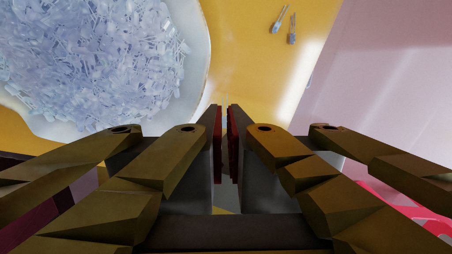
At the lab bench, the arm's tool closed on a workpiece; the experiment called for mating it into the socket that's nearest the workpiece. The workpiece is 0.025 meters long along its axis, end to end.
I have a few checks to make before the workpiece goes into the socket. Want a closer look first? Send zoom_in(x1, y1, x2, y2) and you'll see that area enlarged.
zoom_in(160, 90, 260, 190)
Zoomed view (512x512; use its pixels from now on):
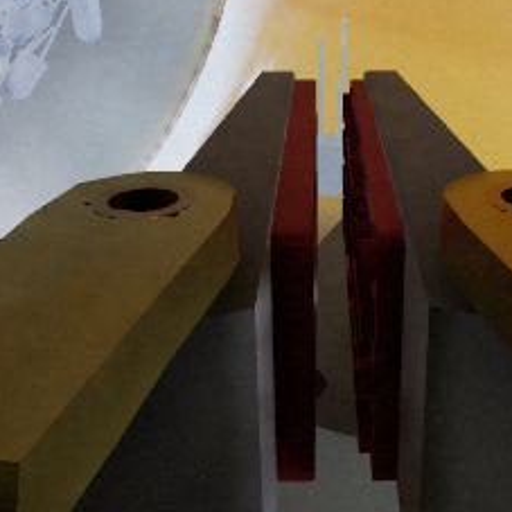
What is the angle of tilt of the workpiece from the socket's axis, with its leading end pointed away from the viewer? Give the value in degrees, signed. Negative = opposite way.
1
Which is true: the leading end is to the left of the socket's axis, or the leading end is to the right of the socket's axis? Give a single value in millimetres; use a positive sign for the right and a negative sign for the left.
4.1
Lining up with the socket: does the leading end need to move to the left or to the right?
Left
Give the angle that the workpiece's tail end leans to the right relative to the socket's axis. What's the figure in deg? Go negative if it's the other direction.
1
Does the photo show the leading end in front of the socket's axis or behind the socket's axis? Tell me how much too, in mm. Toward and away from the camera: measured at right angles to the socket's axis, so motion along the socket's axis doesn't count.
Behind, 4.6 mm
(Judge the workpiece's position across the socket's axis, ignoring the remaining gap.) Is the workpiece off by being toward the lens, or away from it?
Away from the lens, 4.6 mm.
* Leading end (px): [328, 195]
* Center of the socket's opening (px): [297, 383]
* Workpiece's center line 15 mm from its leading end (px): [331, 94]
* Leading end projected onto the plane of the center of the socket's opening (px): [324, 365]
